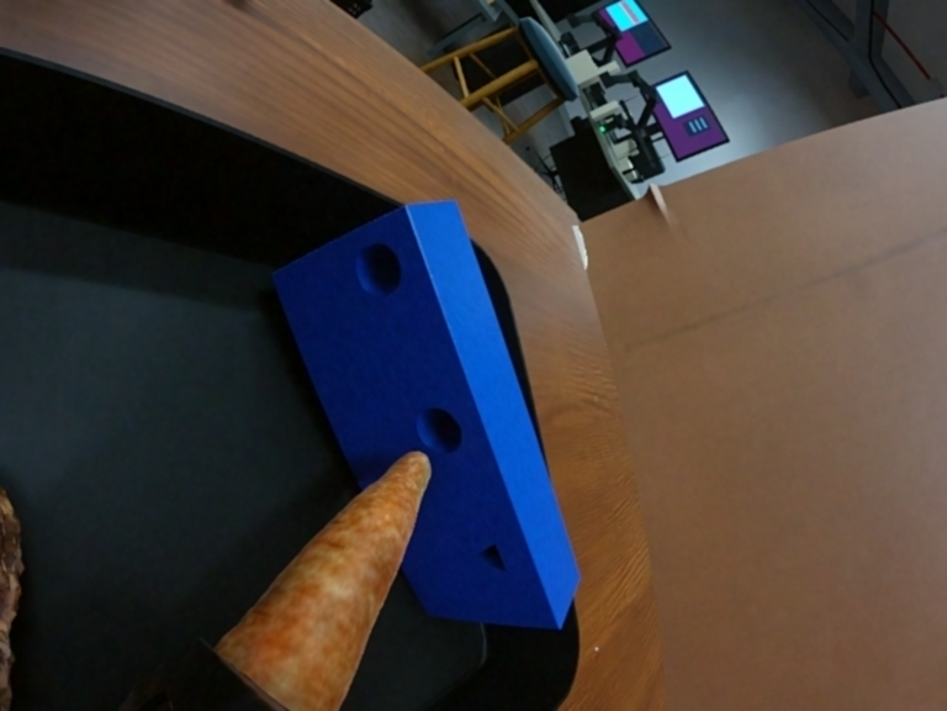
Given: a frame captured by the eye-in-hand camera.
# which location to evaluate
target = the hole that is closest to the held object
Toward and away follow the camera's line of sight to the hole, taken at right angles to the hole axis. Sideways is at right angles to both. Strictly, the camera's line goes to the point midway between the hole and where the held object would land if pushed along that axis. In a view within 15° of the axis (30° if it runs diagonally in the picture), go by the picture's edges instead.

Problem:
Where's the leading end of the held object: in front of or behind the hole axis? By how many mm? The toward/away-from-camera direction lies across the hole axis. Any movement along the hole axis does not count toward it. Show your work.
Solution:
Leading end at (421, 456), hole at (438, 431)
Gap along the axis ≈ 4.3 mm
Pushed straight in, it lands at (429, 448)
Its miss has a component of 18.6 px away from the viewer
Scale that way ≈ 2.73 px/mm
Offset = 18.6 / 2.73 = 6.8 mm
Answer: behind, 6.8 mm
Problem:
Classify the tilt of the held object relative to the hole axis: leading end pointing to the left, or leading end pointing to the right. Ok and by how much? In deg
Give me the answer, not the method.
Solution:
left, 9°
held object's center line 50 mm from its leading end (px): (326, 607)
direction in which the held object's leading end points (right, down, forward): [0.29, -0.43, 0.86]
